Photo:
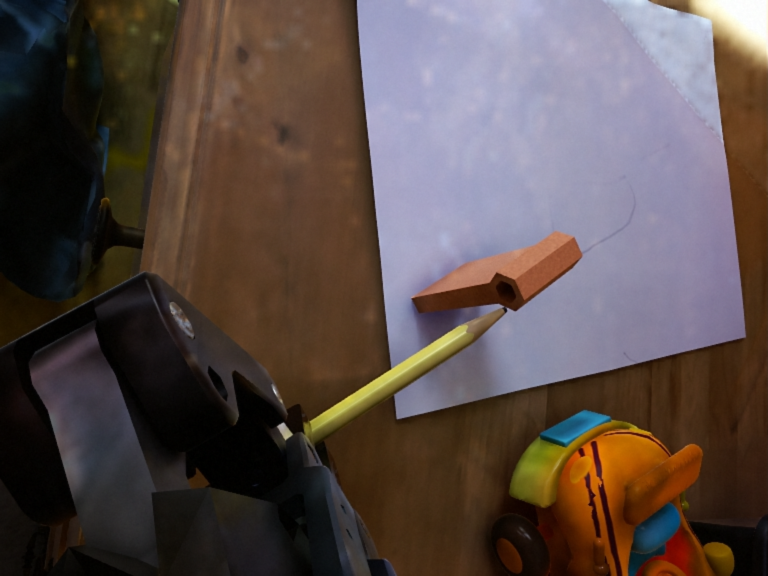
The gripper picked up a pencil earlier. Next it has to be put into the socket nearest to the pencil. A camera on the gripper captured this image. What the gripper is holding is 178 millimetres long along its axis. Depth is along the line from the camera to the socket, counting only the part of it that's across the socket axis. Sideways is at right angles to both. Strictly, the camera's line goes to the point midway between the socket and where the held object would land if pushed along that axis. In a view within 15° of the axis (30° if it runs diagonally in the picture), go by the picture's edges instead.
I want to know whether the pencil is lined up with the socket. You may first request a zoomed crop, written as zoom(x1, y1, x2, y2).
zoom(450, 270, 550, 370)
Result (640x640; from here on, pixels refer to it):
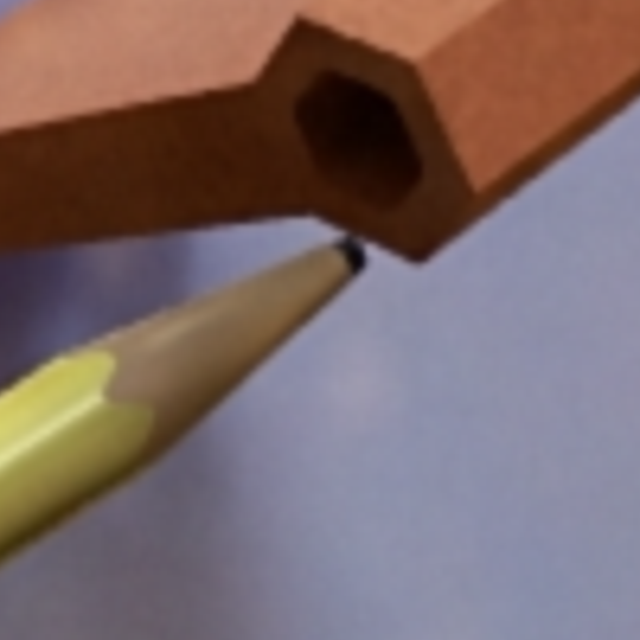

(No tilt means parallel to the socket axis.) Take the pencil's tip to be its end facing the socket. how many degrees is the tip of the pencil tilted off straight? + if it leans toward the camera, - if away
+17.6°

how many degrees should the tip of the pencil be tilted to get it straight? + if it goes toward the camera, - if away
-17.6°

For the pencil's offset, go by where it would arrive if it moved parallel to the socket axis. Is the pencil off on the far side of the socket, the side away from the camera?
Yes

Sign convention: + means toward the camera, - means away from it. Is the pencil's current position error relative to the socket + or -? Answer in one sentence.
The error is -.
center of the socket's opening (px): (357, 140)
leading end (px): (363, 246)
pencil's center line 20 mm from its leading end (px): (53, 447)
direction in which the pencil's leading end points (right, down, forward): [0.84, -0.51, 0.19]
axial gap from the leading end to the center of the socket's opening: 2 mm
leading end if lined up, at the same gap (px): (334, 157)
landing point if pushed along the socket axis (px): (385, 230)
